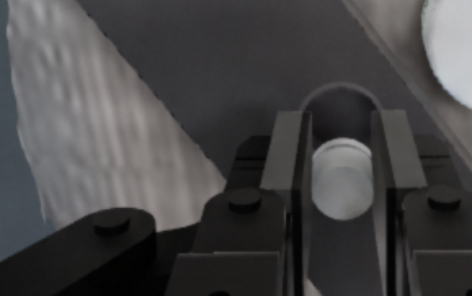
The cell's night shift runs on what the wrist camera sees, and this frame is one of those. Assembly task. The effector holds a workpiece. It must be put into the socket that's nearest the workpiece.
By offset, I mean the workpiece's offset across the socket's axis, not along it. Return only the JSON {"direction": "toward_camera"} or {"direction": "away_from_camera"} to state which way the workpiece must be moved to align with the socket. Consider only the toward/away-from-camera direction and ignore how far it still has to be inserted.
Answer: {"direction": "toward_camera"}
